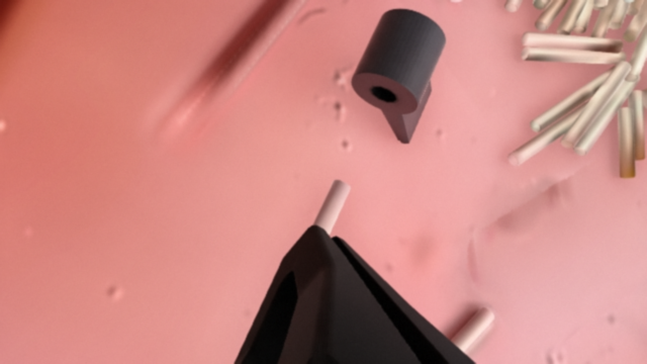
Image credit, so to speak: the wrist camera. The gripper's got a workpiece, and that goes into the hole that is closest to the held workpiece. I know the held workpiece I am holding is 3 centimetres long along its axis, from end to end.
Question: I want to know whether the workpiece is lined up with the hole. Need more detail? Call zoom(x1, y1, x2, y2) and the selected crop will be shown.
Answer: zoom(250, 50, 490, 290)
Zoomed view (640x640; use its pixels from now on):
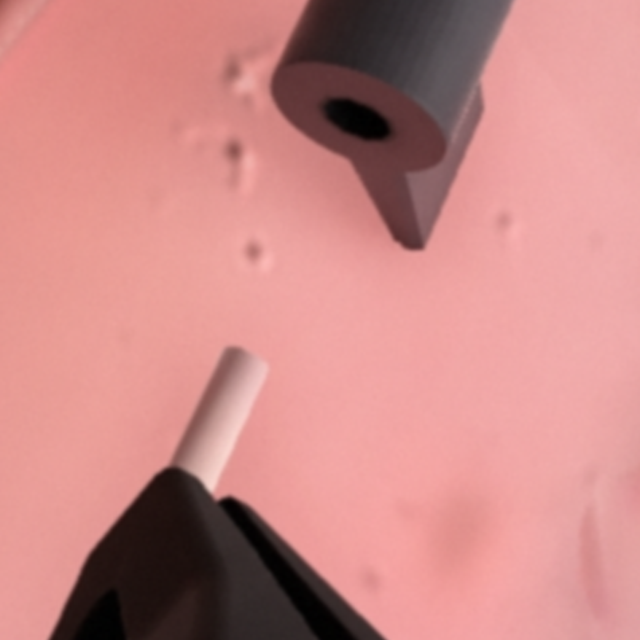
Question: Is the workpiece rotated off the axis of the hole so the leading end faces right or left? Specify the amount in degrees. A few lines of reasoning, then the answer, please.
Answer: Leading end at (247, 355)
10 mm back along its center line: (205, 445)
If it were straight, that would be at (206, 444)
The difference has a component of 0.8 px left
At about 10.2 px/mm, that's 0.8 / 10.2 = 0.1 mm
Its tail end leans asin(0.1 / 10) = 1° that way, so its leading end points right
Answer: 1° right
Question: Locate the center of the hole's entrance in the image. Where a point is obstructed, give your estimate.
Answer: (357, 119)
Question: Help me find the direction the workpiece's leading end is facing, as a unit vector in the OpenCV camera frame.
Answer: [0.42, -0.89, 0.18]
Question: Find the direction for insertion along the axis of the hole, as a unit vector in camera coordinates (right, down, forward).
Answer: [0.41, -0.88, 0.25]
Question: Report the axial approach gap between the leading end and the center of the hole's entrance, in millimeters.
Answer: 28.2
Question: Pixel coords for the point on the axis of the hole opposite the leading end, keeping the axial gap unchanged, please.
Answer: (248, 355)
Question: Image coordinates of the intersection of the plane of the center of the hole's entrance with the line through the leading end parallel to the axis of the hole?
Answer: (355, 119)
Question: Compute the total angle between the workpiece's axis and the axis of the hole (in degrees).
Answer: 4
